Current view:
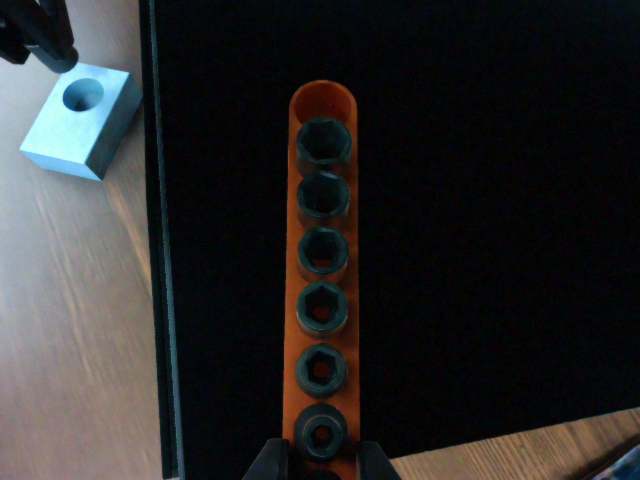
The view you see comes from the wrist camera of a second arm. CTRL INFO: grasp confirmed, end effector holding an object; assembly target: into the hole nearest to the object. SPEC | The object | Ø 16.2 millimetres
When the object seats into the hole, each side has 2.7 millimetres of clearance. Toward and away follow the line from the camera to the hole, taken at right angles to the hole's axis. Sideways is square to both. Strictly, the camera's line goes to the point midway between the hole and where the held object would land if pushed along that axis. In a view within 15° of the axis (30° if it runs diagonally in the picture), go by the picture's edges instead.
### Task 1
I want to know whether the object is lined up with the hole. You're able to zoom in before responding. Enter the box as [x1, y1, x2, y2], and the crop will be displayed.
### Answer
[40, 40, 140, 140]
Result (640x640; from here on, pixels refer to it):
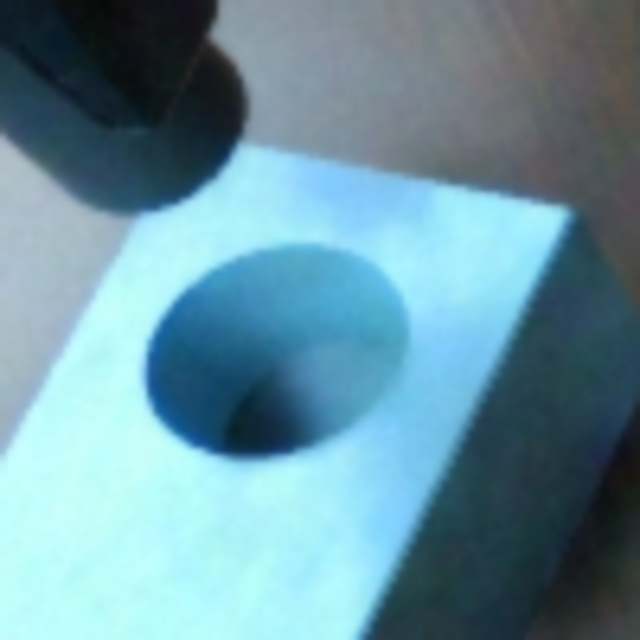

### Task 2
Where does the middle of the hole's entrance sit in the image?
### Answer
(277, 350)

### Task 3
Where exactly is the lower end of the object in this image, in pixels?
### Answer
(153, 130)

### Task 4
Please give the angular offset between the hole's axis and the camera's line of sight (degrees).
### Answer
47°

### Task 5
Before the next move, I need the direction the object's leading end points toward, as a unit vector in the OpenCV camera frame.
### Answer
[0.10, 0.26, 0.96]

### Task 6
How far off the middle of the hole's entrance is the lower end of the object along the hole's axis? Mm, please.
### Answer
17.8 mm

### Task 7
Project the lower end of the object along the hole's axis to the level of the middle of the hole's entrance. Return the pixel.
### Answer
(274, 288)

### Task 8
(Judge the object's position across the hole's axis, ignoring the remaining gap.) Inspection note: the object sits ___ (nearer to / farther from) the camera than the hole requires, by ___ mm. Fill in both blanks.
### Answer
Farther from, 5.7 mm

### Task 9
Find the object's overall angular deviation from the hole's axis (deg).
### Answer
7°
